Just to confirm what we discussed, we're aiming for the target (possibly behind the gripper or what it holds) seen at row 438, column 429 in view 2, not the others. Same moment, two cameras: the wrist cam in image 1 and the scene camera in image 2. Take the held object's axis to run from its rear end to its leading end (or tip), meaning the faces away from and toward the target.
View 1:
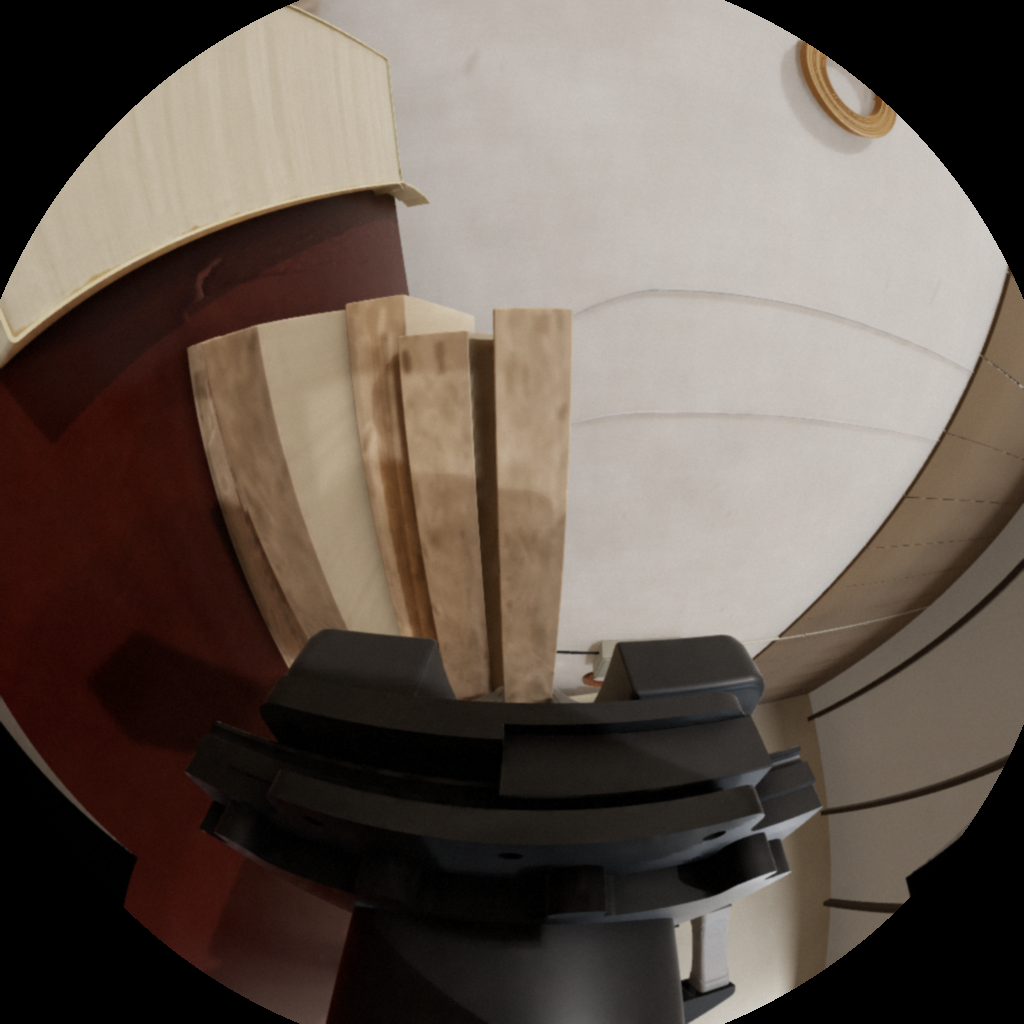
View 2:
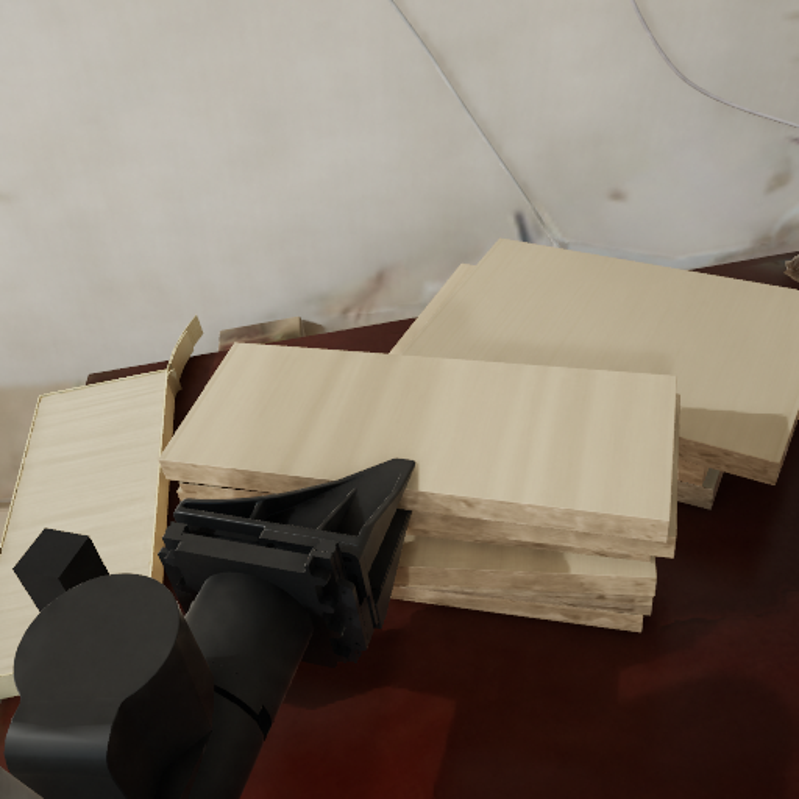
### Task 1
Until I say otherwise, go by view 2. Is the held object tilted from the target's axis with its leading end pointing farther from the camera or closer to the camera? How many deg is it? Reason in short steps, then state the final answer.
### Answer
Leading end at [420, 438]
10 mm back along its center line: [419, 425]
If it were straight, that would be at [418, 425]
The difference has a component of 0.1 px closer to the camera
At about 1.17 px/mm, that's 0.1 / 1.17 = 0.1 mm
Its rear end leans asin(0.1 / 10) = 1° that way, so its leading end points farther from the camera
=> farther, 1°

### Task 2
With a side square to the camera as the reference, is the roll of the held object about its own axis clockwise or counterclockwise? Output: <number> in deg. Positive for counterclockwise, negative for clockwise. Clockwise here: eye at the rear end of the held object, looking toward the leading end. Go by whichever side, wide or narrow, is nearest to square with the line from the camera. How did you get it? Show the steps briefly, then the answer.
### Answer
Across its leading end, its midline runs from [206, 416] to [671, 464]
Square to the camera, that would run from [184, 471] to [659, 405]
So it's rolled about 20° clockwise
=> -20

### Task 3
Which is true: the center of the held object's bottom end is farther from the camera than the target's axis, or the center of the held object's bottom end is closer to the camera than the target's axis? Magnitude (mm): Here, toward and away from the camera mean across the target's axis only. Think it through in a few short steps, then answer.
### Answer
View 2: leading end at [420, 438], target at [429, 438]
View 1: leading end at [513, 635], target at [506, 634]
Let g be the gap along the axis, d the offset away from view 2's camera, and s the offset to the right in view 2
s ≈ -5.2 mm
In view 2 it looks 0.7 mm out along the axis: 0.73 g + 0.68 d = 0.7
In view 1 it looks 3.4 mm out along the axis: 1.0 g + 0.03 d + 0.07 s = 3.4
Solving: g = 3.9 mm, d = -3.1 mm
=> closer, 3.1 mm

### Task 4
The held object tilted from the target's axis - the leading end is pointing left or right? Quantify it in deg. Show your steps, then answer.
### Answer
Leading end at [420, 438]
10 mm back along its center line: [419, 425]
If it were straight, that would be at [418, 425]
The difference has a component of 0.2 px right
At about 1.75 px/mm, that's 0.2 / 1.75 = 0.1 mm
Its rear end leans asin(0.1 / 10) = 1° that way, so its leading end points left
=> left, 1°

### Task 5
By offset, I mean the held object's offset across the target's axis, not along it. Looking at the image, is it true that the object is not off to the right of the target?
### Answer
Yes

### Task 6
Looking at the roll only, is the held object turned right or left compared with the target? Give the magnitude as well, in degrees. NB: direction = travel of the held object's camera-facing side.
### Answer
left, 1°

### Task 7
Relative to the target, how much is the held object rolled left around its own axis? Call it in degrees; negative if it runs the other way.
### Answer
+1
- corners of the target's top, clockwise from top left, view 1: [468, 328], [506, 335], [516, 705], [507, 826]
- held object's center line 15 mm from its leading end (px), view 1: [544, 636]
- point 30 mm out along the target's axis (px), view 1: [566, 635]
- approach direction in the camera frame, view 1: [-1.00, -0.01, 0.07]
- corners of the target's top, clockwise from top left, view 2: [248, 365], [681, 393], [677, 538], [177, 483]
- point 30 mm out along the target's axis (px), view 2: [424, 399]
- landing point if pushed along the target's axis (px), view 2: [421, 443]
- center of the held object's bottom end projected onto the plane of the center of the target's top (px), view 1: [505, 635]
